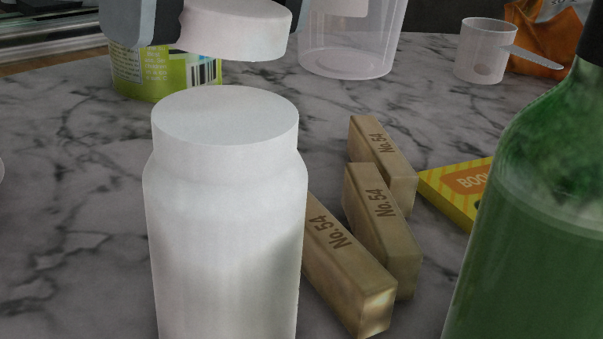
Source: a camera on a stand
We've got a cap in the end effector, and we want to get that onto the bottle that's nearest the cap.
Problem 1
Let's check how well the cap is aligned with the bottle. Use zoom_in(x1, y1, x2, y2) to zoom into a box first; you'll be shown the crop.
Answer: zoom_in(50, 0, 360, 310)
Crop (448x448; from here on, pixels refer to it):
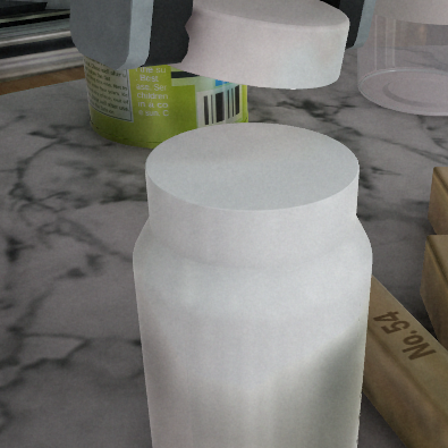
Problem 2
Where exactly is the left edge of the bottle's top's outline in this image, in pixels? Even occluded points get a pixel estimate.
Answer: [144, 161]
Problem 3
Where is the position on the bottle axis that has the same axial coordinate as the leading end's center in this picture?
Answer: [253, 111]
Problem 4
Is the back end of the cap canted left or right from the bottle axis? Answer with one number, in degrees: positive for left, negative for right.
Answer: -9.1
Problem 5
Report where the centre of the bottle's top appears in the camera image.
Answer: [254, 161]
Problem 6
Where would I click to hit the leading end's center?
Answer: [238, 54]
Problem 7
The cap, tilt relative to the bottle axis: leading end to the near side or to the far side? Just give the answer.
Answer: near side
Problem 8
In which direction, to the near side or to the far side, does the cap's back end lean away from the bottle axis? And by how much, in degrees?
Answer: far side, 2.4 deg
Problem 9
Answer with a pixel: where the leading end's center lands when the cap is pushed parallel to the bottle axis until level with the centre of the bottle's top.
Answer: [239, 97]
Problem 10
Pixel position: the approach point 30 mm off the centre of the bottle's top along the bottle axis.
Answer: [252, 2]
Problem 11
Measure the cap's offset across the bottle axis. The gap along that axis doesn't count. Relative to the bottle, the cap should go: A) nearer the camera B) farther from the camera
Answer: A
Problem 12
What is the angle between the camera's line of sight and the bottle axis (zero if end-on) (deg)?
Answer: 65.7 deg
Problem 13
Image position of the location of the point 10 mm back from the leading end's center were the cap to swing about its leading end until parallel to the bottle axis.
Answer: [237, 9]
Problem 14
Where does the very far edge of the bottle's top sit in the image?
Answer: [252, 121]
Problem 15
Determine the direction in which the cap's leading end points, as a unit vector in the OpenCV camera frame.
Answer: [-0.21, 0.87, 0.44]
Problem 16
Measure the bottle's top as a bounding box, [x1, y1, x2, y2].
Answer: [144, 122, 358, 210]
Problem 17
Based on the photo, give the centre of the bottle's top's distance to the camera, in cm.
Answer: 14.8 cm
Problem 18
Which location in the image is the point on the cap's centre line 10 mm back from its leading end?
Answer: [244, 10]
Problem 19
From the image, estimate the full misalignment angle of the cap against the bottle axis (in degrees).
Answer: 9.4 deg
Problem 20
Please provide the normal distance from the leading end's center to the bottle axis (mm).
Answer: 36.1 mm
